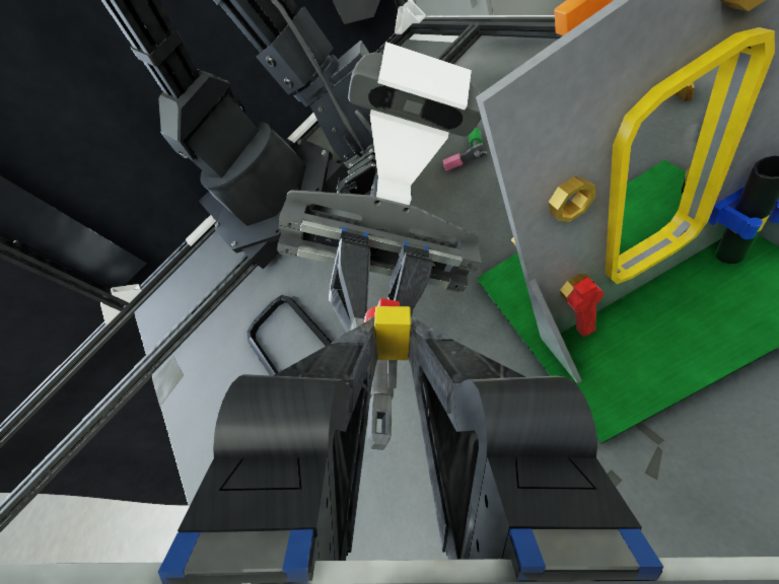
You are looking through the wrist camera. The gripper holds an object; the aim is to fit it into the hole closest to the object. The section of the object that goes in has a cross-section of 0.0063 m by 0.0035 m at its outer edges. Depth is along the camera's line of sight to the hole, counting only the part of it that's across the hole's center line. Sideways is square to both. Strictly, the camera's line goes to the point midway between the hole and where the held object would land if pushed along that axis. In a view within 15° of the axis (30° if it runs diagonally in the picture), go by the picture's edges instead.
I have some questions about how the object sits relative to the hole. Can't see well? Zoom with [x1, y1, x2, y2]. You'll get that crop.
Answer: [360, 330, 480, 450]
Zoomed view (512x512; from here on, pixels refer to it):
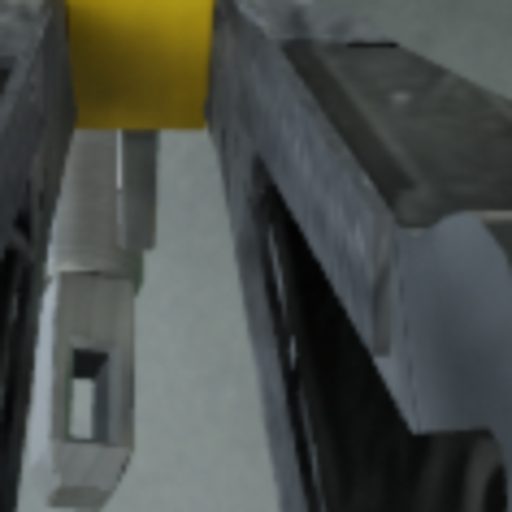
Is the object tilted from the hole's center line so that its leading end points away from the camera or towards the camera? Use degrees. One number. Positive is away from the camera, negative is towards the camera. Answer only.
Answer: 8
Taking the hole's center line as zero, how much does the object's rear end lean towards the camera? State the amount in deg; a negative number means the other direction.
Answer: 8
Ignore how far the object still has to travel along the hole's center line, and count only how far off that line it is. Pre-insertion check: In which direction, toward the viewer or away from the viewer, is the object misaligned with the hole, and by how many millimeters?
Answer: Away from the viewer, 8.5 mm
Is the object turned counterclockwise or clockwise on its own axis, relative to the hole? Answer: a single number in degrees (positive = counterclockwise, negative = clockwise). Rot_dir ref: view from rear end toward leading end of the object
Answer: 0
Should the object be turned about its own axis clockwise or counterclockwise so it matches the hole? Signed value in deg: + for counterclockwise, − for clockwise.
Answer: 0
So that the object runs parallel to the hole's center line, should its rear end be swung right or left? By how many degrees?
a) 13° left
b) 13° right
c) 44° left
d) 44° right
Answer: b
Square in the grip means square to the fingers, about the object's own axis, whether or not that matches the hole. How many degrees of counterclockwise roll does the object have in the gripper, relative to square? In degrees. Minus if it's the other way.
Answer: -1
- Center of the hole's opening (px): (93, 390)
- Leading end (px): (137, 235)
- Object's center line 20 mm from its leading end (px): (138, 128)
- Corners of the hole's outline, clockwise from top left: (73, 341), (115, 347), (113, 440), (69, 435)
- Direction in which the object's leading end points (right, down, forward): [0.00, 0.68, 0.73]
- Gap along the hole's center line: 16.1 mm
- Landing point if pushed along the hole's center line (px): (97, 306)
